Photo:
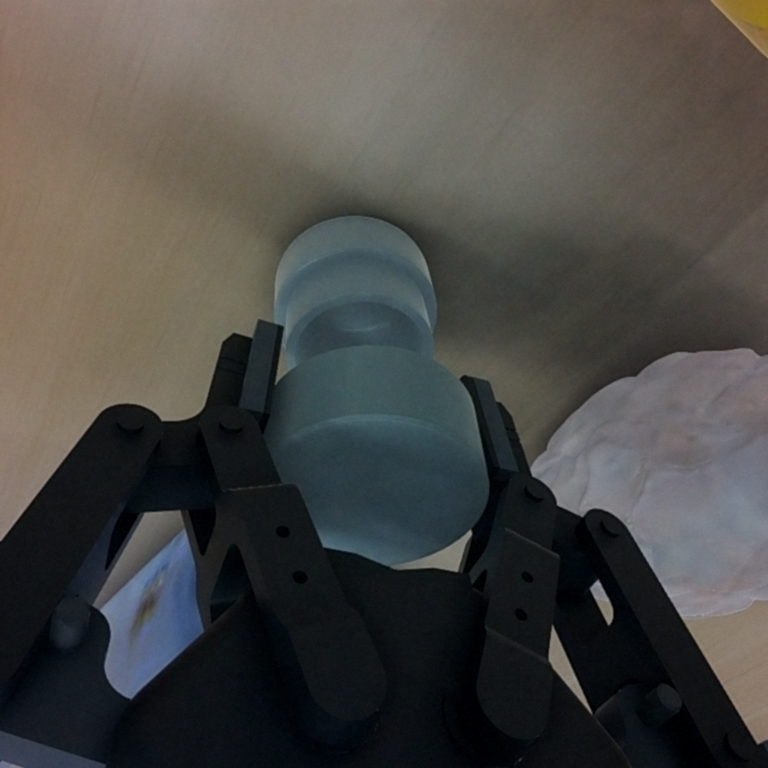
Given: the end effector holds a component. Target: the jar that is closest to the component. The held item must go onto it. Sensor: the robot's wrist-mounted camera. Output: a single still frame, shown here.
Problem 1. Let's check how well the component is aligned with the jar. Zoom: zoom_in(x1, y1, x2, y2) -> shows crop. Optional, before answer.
zoom_in(170, 190, 590, 610)
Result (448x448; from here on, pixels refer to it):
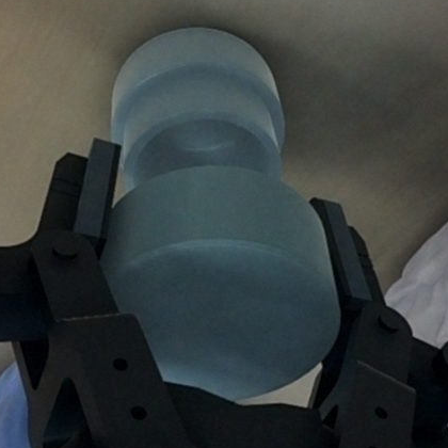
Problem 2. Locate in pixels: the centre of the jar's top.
(203, 176)
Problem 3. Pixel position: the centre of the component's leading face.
(212, 254)
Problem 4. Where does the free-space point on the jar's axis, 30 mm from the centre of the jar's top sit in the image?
(211, 253)
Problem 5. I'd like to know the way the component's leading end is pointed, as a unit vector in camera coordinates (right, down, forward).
[-0.04, -0.66, 0.75]
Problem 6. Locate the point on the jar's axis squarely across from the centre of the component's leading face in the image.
(213, 270)
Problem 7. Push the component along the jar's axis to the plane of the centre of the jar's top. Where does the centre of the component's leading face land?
(201, 161)
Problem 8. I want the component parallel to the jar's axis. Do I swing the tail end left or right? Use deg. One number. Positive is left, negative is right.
-3
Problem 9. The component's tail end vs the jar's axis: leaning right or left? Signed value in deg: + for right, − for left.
-3
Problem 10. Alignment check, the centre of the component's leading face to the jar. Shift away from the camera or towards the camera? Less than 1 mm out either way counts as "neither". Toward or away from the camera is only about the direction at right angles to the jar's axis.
away
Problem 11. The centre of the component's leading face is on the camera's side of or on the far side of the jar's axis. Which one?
camera's side
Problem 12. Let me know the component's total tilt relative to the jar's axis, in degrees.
3°
